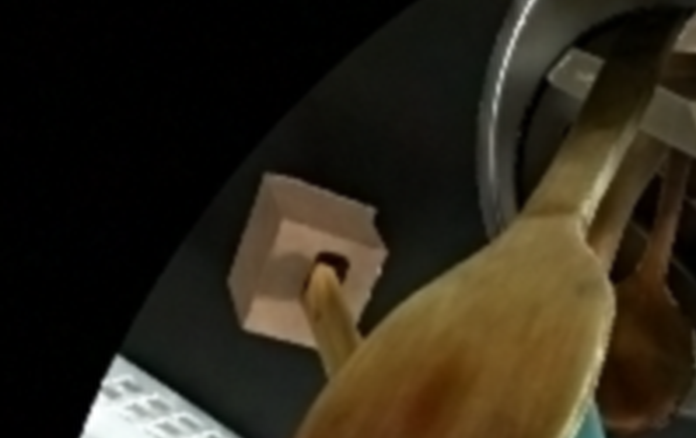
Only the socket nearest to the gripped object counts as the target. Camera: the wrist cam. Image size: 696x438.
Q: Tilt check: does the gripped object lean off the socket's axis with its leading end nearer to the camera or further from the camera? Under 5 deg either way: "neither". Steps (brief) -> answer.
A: Leading end at (316, 285)
30 mm back along its center line: (333, 332)
If it were straight, that would be at (334, 330)
The difference has a component of 1.7 px further from the camera
At about 2.58 px/mm, that's 1.7 / 2.58 = 0.7 mm
Its rear end leans asin(0.7 / 30) = 1° that way, so its leading end points nearer to the camera
Answer: neither

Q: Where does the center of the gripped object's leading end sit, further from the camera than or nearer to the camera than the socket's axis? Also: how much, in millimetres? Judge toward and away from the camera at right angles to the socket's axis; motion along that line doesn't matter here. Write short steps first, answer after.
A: Leading end at (316, 285), socket at (324, 282)
Gap along the axis ≈ 4.2 mm
Pushed straight in, it lands at (314, 279)
Its miss has a component of 6.4 px nearer to the camera
Scale that way ≈ 2.53 px/mm
Offset = 6.4 / 2.53 = 2.5 mm
Answer: nearer, 2.5 mm

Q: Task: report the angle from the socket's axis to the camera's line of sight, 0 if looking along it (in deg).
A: 31 deg
